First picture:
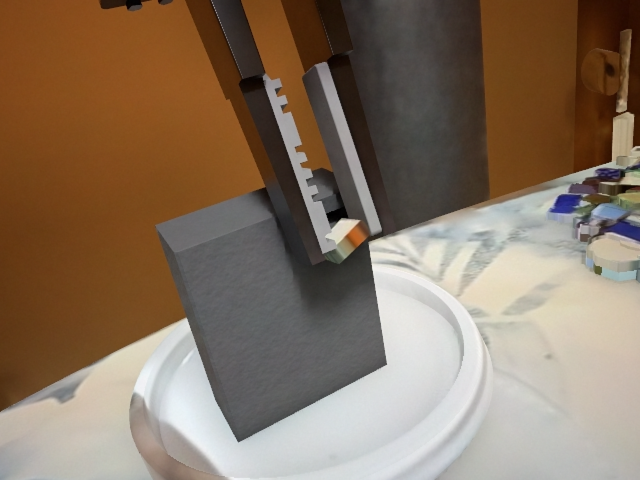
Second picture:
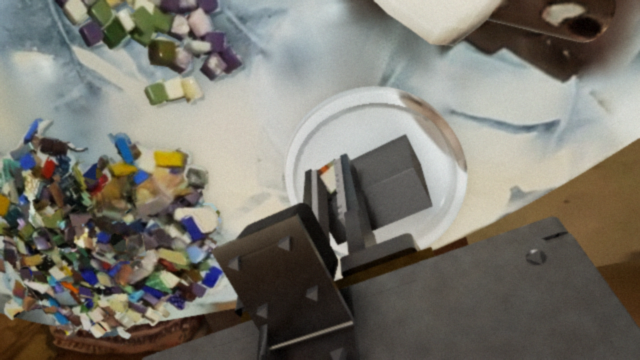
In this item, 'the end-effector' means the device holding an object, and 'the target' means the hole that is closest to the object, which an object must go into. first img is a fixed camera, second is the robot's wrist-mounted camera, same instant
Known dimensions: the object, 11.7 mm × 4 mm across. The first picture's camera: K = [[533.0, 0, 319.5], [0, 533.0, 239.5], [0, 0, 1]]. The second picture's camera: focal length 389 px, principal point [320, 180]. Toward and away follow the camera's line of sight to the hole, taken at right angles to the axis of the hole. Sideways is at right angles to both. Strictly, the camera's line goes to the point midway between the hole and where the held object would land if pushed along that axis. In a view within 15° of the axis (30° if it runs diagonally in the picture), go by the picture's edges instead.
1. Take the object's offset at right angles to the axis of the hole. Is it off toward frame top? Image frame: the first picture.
No

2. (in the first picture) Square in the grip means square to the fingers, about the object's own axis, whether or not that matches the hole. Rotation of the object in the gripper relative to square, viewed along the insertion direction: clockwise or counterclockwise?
Counterclockwise

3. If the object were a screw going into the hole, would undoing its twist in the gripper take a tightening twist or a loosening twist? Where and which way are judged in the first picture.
It would take a tightening twist of 22.1 degrees.

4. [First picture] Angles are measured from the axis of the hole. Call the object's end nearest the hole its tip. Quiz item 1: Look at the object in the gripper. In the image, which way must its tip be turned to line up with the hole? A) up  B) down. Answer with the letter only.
A

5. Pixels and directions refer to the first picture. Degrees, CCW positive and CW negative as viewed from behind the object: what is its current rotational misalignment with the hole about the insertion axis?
22.7°

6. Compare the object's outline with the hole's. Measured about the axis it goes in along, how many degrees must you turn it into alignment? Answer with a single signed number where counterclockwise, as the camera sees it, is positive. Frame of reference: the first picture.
-22.7 degrees

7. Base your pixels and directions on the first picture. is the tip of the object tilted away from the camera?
yes

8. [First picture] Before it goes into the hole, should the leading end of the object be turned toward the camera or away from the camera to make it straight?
toward
